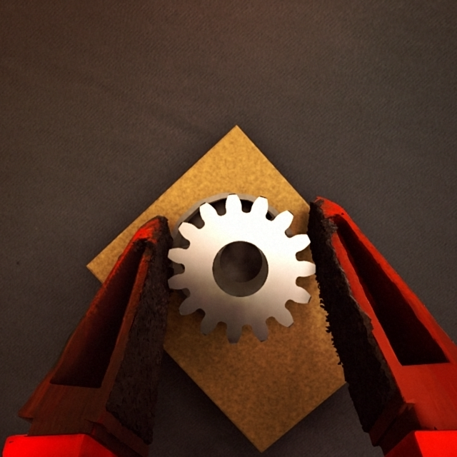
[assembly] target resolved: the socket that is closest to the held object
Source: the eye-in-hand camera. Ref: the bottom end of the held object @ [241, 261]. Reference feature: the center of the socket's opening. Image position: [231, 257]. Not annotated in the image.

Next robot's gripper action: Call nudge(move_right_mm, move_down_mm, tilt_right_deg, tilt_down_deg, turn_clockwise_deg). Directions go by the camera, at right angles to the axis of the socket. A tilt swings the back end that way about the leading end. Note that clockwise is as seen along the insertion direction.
nudge(-3.5, -0.8, 1, 5, 0)
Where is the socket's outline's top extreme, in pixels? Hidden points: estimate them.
[231, 197]
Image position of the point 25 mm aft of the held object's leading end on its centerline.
[240, 268]
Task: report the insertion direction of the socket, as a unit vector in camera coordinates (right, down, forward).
[0.03, -0.07, 1.00]
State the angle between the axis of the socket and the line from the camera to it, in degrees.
9°
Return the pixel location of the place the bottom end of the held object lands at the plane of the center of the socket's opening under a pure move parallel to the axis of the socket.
[240, 260]
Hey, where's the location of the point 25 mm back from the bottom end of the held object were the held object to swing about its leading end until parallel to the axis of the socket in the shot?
[241, 276]
